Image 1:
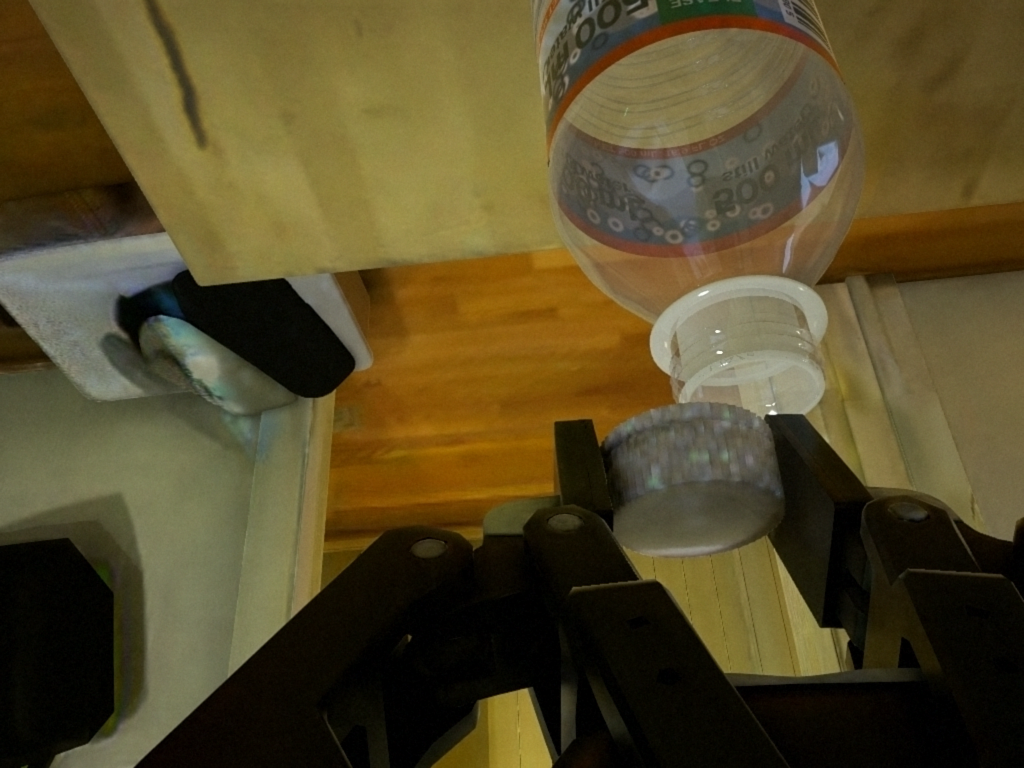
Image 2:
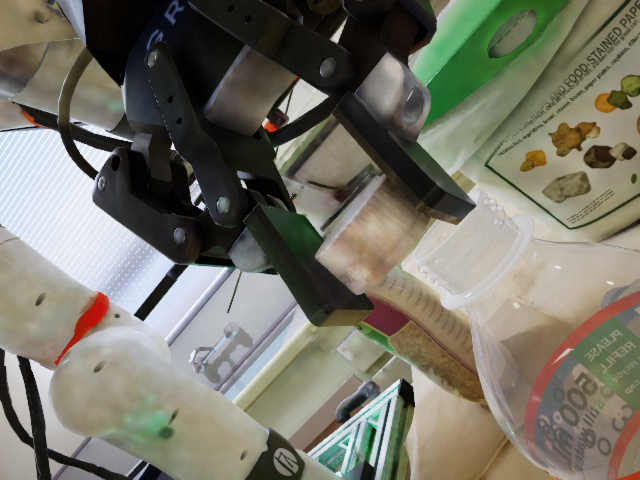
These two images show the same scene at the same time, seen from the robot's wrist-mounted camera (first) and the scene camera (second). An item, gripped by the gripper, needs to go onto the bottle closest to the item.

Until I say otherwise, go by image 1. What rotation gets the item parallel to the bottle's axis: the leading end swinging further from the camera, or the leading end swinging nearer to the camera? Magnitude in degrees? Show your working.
If it were straight, the item would be seen about 60° from end-on
It's seen about 60° from end-on
Its rear end leans 60 - 60 = 0°
So: 0 deg
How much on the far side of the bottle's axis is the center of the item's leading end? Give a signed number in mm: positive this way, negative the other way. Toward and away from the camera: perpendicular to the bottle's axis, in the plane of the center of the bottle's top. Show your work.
Image 1: leading end at (683, 447), bottle at (752, 398)
Image 2: leading end at (394, 250), bottle at (444, 226)
Let g be the gap along the axis, d the offset away from image 1's camera, and s the offset to the right in image 1
s ≈ -13.1 mm
In image 1 it looks 6.0 mm out along the axis: 0.85 g + 0.53 d + 0.02 s = 6.0
In image 2 it looks 5.4 mm out along the axis: 0.97 g - 0.23 d + 0.01 s = 5.4
Solving: g = 6.2 mm, d = 1.9 mm
So: 1.9
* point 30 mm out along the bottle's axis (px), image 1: (787, 558)
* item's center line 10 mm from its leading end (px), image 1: (692, 498)
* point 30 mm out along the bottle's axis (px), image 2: (357, 150)
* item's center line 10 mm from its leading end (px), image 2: (364, 224)
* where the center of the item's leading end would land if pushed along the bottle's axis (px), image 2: (412, 265)
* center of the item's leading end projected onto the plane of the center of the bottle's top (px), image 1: (678, 418)
